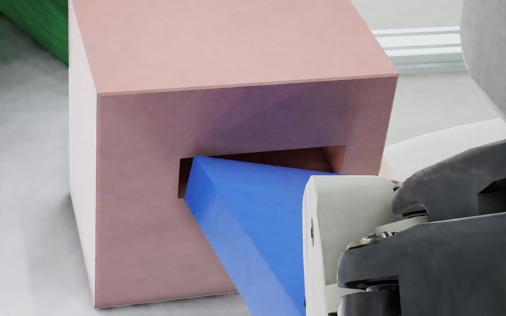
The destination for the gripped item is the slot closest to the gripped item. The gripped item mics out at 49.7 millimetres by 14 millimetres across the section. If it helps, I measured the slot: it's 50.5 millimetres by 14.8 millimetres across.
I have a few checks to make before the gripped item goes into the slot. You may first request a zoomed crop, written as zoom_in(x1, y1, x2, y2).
zoom_in(90, 36, 370, 316)
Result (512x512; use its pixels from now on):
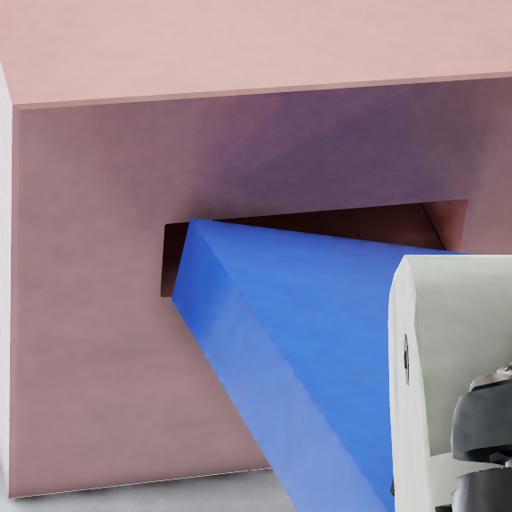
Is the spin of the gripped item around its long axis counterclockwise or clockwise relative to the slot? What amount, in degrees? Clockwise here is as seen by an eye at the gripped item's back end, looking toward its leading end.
Clockwise, 13°
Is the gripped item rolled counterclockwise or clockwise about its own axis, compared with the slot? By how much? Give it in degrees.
Clockwise, 13°
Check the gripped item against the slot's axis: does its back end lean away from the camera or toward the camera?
Toward
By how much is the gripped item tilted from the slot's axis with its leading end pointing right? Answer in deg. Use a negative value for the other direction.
-7
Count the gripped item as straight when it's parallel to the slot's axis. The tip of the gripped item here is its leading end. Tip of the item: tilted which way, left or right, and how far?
7° to the left
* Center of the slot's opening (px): (315, 247)
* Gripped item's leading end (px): (328, 277)
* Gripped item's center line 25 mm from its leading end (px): (379, 341)
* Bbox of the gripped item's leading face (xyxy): [170, 217, 479, 332]
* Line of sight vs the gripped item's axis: 29°
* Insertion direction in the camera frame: [-0.26, -0.59, 0.77]
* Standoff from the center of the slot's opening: 7.1 mm
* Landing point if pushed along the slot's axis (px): (316, 250)
